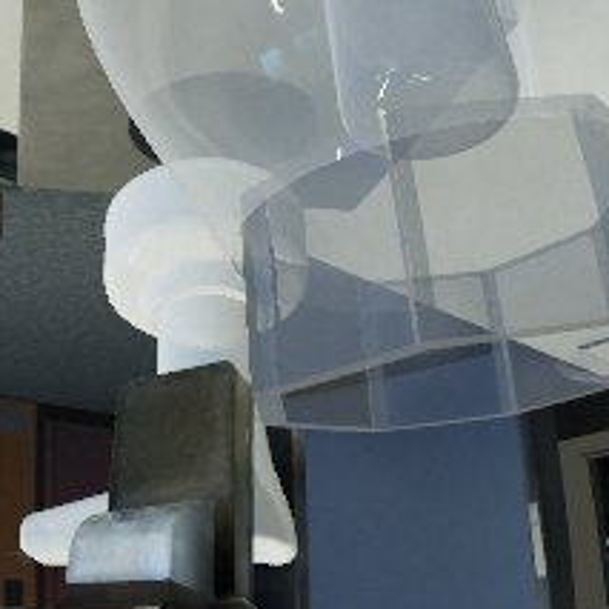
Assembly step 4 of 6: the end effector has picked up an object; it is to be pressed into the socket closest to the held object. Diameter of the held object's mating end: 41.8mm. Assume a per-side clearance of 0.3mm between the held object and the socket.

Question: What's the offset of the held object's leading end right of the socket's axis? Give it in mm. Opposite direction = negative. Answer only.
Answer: -5.1
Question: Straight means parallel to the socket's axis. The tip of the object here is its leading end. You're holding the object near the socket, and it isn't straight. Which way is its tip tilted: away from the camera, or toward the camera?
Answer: away
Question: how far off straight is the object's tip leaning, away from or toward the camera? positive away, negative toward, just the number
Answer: +17°
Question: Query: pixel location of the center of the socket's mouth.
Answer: (224, 128)
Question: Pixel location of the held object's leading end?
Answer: (205, 229)
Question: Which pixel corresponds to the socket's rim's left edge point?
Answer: (128, 133)
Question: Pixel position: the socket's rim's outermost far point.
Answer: (225, 174)
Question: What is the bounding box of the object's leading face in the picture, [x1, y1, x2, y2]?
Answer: [106, 156, 304, 289]
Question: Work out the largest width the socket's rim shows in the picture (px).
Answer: 192
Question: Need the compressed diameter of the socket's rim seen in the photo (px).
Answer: 102
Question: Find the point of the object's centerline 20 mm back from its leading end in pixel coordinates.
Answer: (207, 308)
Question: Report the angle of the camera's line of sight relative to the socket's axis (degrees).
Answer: 58
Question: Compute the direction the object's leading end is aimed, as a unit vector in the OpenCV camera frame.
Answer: [-0.03, -0.73, 0.68]
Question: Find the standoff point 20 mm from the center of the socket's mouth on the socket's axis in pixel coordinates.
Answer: (229, 210)
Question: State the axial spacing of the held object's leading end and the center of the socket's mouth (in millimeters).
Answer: 23.1
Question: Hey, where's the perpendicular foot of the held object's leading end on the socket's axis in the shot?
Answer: (229, 224)
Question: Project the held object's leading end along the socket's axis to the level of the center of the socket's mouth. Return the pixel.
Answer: (202, 135)
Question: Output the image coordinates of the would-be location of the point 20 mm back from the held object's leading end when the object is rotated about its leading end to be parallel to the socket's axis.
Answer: (209, 321)
